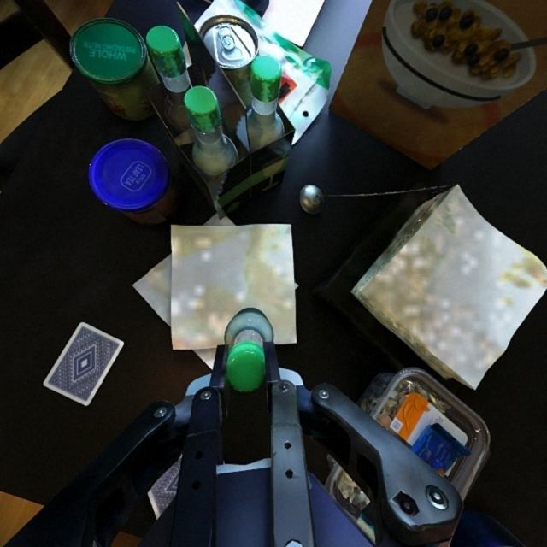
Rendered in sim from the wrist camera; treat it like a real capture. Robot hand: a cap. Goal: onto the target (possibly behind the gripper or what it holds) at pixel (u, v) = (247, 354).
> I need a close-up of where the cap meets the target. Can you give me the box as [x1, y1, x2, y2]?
[190, 310, 290, 410]
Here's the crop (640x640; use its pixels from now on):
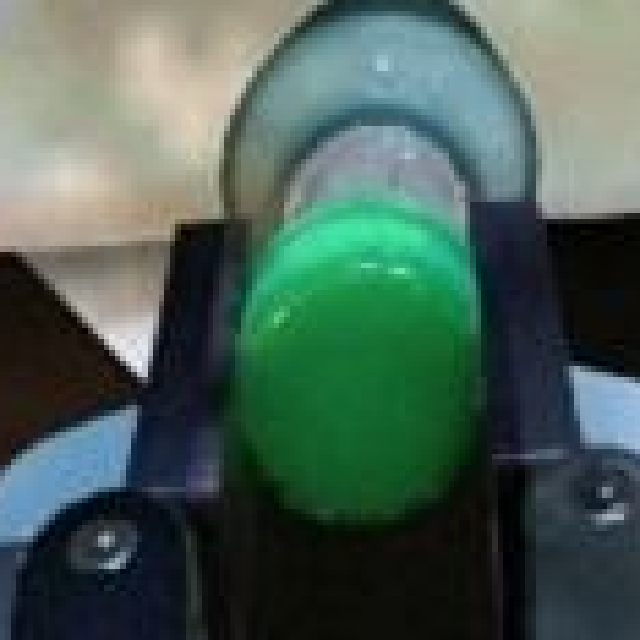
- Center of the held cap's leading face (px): x=369, y=310
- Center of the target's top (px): x=369, y=282
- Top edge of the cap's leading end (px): x=370, y=190
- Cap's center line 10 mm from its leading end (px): x=365, y=351
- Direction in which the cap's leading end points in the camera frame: [-0.08, -0.03, 1.00]
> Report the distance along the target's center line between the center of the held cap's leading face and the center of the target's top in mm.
Unclear when looking along the axis: probably 0 to 10 mm. A look from the side would help.
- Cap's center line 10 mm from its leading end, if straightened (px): x=367, y=338
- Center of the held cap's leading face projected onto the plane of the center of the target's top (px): x=369, y=305
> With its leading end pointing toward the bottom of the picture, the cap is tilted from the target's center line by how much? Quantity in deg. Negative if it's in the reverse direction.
-7
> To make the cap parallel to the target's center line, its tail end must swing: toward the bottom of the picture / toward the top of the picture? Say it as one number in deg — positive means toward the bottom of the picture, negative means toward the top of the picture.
-7
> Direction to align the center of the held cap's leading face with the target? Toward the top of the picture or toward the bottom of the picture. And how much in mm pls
Up, 2 mm
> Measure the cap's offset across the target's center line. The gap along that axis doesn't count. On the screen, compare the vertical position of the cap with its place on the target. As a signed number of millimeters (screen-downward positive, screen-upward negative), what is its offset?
+2 mm
